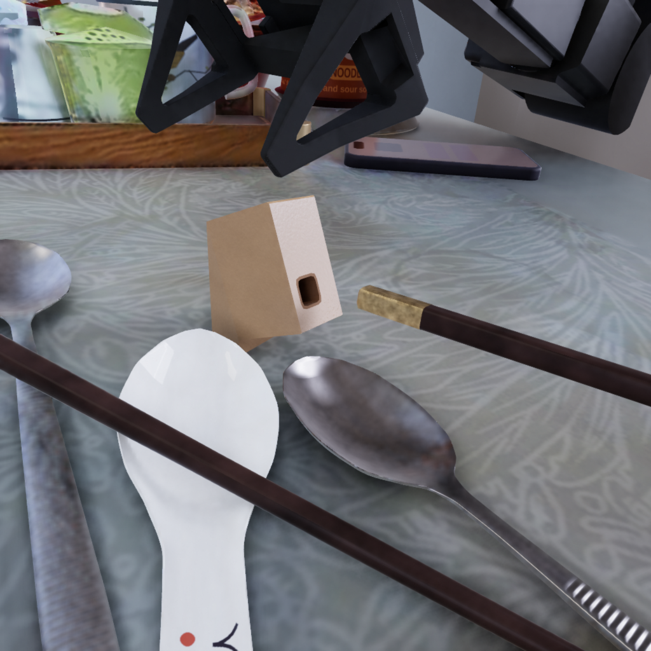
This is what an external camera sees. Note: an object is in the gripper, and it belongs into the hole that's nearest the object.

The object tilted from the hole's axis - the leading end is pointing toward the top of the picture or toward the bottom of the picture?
up
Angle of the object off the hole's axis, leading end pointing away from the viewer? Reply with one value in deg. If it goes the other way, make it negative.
-4
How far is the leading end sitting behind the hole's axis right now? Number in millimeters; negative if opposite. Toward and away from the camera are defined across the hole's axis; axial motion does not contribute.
+7.6
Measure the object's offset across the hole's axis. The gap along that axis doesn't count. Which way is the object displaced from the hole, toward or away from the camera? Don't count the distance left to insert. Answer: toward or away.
away
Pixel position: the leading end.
[361, 295]
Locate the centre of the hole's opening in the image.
[309, 290]
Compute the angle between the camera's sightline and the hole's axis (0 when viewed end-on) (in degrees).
49°
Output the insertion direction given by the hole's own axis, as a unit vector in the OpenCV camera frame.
[-0.77, 0.08, 0.63]
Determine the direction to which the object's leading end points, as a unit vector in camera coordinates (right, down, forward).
[-0.80, -0.30, 0.51]
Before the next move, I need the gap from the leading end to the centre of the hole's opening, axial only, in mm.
14.3 mm
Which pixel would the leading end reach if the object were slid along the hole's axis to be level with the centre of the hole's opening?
[326, 301]
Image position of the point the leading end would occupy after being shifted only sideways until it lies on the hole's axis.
[345, 285]
